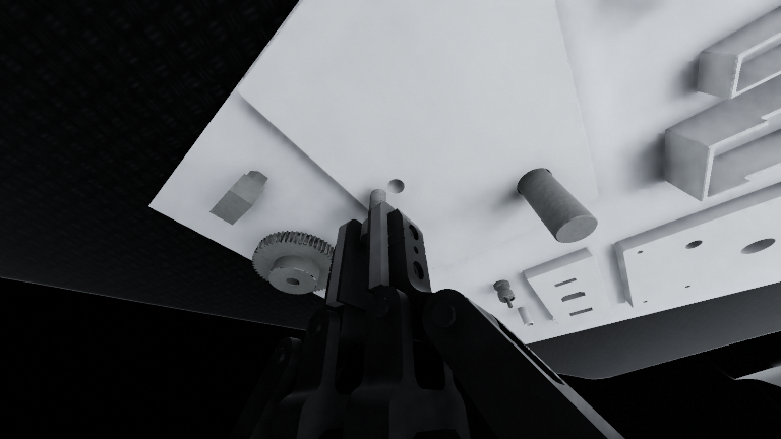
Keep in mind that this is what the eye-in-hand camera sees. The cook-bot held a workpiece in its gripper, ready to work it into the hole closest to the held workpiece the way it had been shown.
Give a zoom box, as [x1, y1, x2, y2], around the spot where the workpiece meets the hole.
[320, 160, 430, 270]
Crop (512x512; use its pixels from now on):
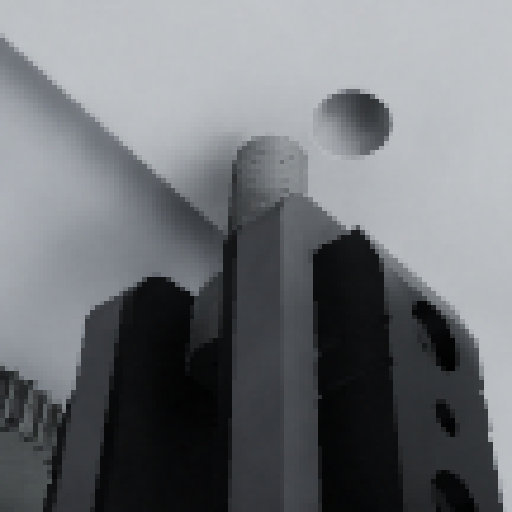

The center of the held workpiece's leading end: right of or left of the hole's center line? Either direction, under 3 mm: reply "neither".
left

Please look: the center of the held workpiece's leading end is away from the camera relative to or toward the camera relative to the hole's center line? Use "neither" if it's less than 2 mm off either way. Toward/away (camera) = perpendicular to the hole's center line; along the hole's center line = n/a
neither
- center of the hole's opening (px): [351, 126]
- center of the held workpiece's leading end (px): [271, 161]
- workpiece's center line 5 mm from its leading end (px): [268, 194]
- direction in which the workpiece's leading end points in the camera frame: [0.03, -0.78, 0.63]
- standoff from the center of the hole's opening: 5 mm
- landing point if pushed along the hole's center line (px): [272, 133]
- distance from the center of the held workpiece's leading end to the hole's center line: 9 mm
